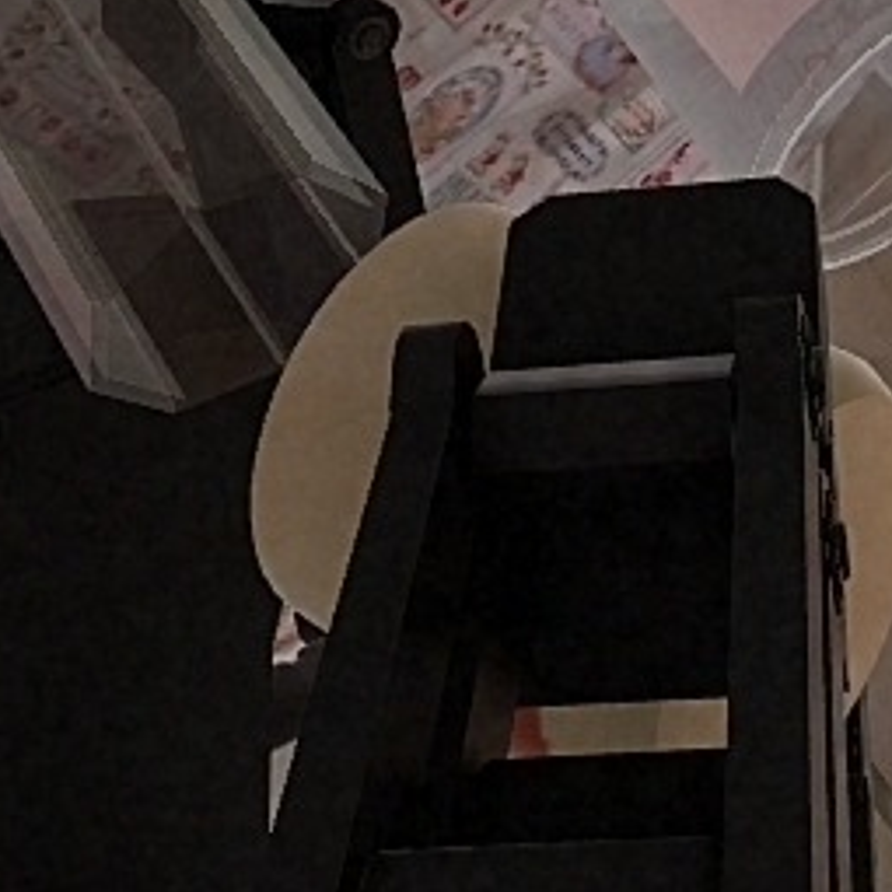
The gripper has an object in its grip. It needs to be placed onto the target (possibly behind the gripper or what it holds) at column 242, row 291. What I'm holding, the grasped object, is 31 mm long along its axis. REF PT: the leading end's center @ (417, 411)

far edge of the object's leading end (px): (493, 509)
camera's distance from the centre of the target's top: 14.7 cm
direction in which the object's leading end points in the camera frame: [-0.77, -0.27, 0.58]
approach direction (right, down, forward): [-0.55, -0.61, 0.57]
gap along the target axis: 15 mm
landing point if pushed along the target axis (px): (311, 256)
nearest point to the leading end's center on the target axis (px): (345, 451)
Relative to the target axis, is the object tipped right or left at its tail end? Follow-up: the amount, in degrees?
right, 21.5 deg
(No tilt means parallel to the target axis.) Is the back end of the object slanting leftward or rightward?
It slants rightward.
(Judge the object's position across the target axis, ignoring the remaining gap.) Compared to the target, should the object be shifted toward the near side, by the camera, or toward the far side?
Toward the near side, 1 mm.
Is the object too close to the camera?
No.
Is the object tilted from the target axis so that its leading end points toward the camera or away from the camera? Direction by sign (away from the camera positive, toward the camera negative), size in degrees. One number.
+10.2
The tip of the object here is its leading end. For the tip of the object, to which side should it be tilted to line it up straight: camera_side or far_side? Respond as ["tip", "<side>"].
["tip", "camera_side"]
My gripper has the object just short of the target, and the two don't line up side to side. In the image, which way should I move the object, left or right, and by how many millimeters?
Left, 5 mm
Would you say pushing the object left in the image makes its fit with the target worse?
No
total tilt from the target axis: 23.7 deg
